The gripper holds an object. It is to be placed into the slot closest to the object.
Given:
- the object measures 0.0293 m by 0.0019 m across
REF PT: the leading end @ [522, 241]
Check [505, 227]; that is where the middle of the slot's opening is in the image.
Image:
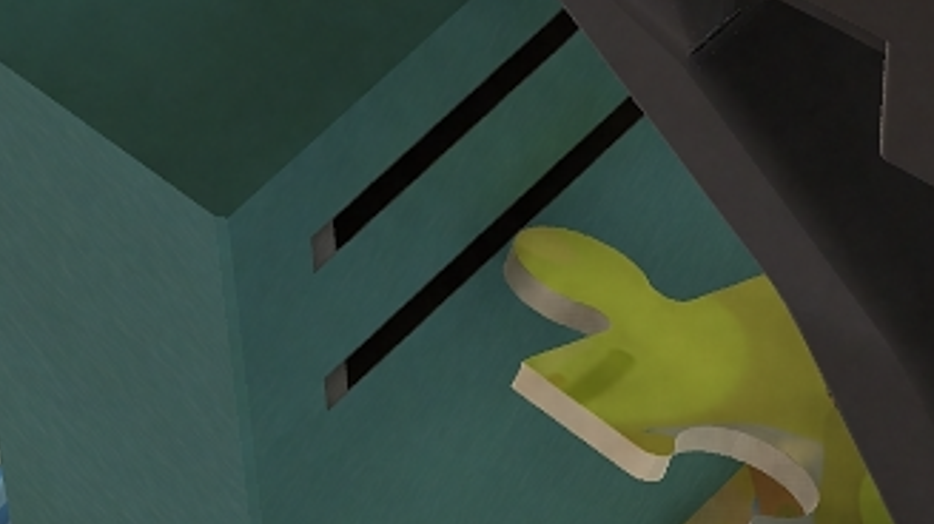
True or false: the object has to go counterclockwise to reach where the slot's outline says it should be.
True.
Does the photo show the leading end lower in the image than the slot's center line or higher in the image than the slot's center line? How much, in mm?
Lower, 0.1 mm
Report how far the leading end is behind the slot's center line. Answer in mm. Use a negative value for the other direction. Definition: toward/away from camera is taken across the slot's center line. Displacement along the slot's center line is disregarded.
0.6
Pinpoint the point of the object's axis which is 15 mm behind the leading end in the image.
[697, 367]
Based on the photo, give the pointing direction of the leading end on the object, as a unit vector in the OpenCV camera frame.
[-0.76, -0.55, 0.36]
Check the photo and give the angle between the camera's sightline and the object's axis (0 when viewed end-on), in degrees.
67°
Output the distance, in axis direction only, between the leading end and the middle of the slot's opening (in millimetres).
1.2 mm
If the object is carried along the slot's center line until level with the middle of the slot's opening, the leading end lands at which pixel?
[508, 231]
